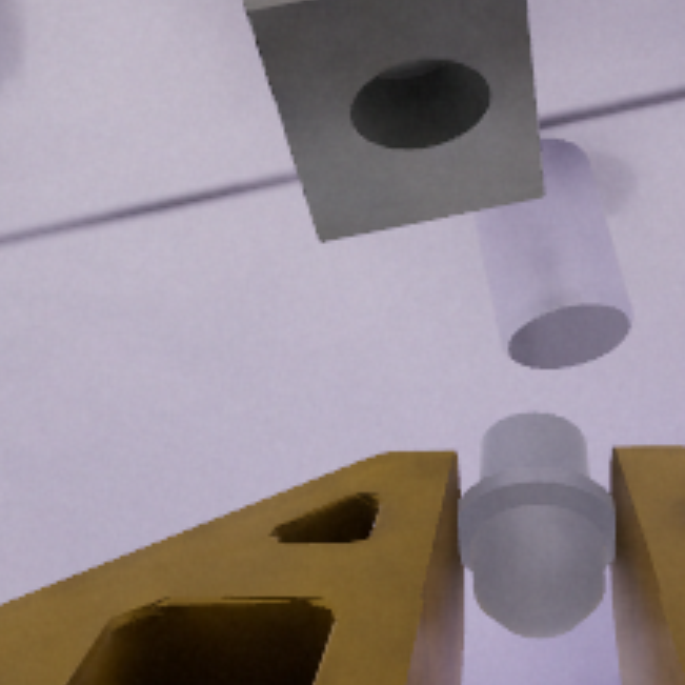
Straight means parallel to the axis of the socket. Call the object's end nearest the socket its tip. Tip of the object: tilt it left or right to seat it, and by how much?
Left by 8°
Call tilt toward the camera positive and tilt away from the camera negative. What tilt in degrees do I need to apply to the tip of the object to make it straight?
+17°
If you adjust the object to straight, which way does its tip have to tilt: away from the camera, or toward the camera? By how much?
Toward the camera, 17 degrees
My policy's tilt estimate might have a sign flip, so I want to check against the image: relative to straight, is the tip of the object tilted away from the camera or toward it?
The tip is tilted away from the camera.
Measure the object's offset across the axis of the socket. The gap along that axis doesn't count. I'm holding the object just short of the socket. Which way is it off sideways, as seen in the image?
Right.
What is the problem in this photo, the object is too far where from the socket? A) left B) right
B
